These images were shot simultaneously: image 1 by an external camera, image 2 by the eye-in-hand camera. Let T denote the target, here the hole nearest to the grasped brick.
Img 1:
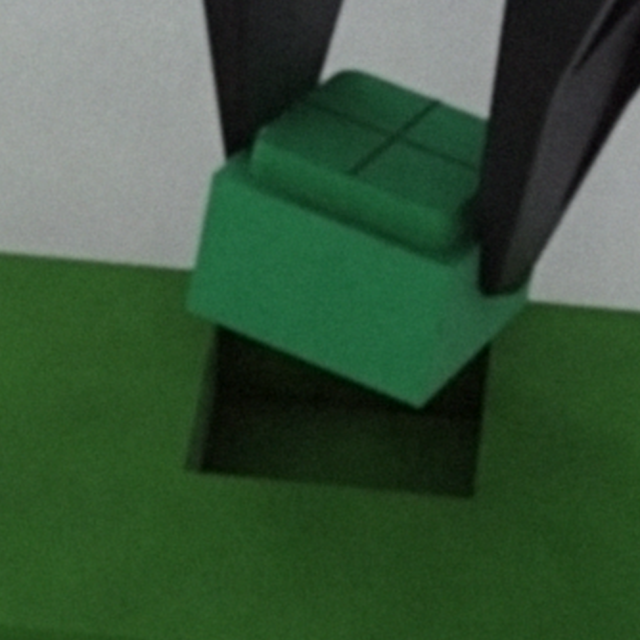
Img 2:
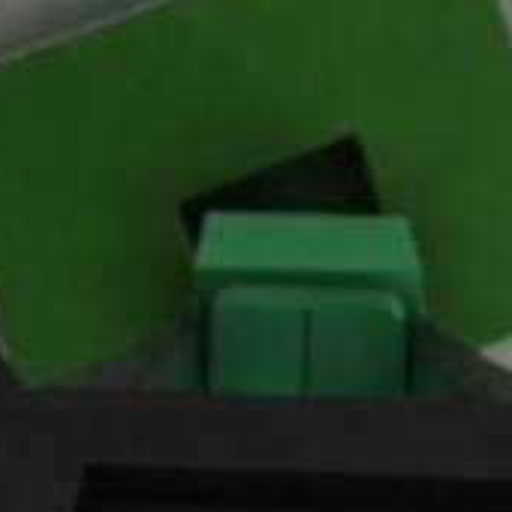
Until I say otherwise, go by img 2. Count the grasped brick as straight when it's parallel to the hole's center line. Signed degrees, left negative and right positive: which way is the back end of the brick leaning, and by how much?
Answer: -7°
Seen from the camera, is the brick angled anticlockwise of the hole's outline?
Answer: No
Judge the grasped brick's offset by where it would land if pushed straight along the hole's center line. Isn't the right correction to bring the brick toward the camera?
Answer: Yes
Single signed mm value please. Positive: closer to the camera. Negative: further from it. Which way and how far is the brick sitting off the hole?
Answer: -3
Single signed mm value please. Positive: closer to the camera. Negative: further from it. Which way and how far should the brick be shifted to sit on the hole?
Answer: 3
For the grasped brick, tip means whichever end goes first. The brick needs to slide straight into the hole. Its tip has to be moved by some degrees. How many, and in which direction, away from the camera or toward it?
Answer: 6 degrees, away from the camera.
